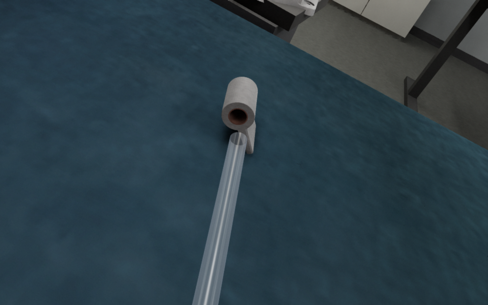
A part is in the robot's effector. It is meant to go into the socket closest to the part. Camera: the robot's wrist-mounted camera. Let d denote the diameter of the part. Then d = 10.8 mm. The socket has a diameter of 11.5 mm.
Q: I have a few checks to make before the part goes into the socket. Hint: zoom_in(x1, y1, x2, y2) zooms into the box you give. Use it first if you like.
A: zoom_in(200, 90, 310, 200)
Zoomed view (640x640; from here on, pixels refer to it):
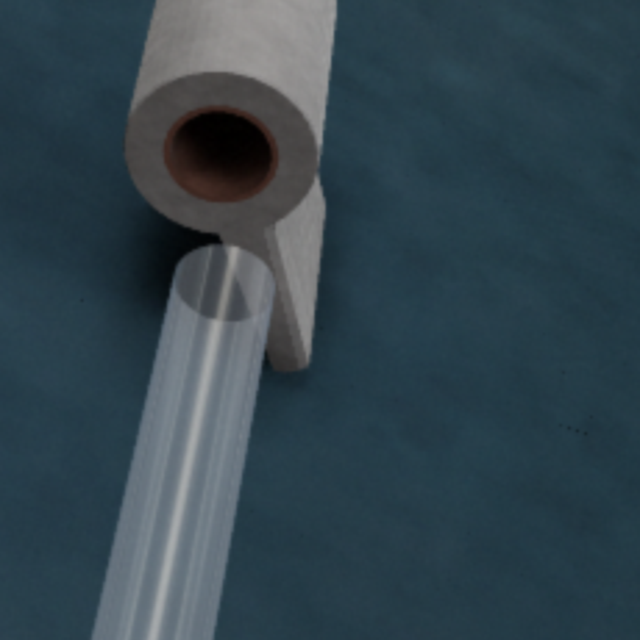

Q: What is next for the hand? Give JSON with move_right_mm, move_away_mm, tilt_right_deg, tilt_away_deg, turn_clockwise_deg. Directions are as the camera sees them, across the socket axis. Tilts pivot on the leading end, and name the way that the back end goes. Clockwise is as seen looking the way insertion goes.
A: {"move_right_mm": -2.7, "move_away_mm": -2.9, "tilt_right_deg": 2, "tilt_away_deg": -5, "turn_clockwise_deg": 0}

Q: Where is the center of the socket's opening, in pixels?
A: (220, 155)

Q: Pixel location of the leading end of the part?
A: (224, 283)

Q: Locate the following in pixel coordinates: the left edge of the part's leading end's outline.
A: (174, 274)

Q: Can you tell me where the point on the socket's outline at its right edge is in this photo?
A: (271, 163)

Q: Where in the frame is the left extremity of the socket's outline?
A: (170, 146)

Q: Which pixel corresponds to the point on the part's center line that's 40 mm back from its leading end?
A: (168, 561)

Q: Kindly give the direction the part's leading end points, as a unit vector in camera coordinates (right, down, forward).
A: [0.12, -0.68, 0.72]

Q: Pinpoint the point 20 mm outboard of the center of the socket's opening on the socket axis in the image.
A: (203, 257)

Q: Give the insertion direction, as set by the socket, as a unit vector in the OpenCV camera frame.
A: [0.08, -0.62, 0.78]

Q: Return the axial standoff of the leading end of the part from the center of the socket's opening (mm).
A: 20 mm

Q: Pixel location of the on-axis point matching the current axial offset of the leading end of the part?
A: (202, 257)

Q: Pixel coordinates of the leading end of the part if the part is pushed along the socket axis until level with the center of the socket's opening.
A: (241, 180)
